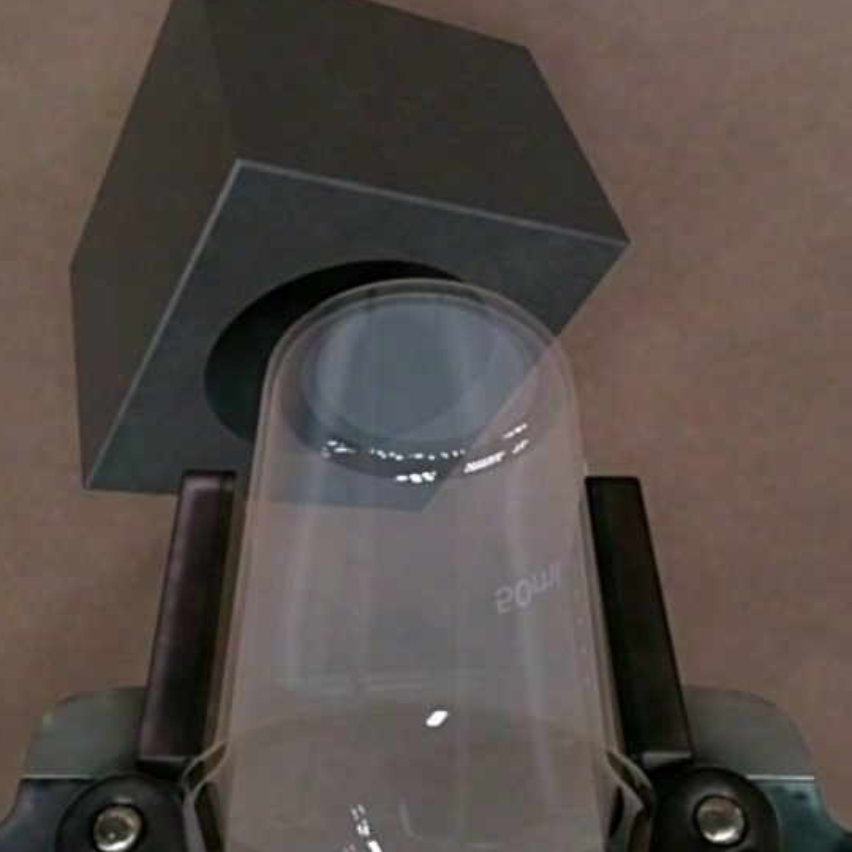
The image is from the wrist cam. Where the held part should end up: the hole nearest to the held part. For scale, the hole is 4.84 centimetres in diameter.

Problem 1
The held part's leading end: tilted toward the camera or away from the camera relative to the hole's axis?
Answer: away

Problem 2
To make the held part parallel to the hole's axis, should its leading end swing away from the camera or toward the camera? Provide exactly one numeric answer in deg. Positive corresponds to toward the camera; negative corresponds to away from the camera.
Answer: 5

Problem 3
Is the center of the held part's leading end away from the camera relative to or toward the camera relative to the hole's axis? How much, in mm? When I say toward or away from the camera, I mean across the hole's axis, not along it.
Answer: toward, 17 mm

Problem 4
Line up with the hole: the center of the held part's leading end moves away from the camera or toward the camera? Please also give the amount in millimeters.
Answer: away, 17 mm

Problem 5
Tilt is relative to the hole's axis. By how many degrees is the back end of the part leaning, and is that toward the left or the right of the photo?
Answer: 14°, toward the left.

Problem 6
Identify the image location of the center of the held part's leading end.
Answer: (419, 374)

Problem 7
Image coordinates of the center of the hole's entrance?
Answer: (352, 365)

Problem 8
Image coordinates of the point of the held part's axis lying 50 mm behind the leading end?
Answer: (415, 711)

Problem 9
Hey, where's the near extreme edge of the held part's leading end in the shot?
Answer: (396, 272)

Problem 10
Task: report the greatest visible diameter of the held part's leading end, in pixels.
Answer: 287 px

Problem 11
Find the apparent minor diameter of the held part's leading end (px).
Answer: 188 px

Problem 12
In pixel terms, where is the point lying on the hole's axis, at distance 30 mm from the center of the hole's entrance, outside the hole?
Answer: (394, 520)

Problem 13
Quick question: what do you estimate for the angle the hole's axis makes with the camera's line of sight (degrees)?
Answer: 52°

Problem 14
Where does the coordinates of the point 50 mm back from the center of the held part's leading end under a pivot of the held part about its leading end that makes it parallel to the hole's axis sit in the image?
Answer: (525, 708)

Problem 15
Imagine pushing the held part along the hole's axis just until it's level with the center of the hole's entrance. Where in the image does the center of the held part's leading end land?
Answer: (390, 284)
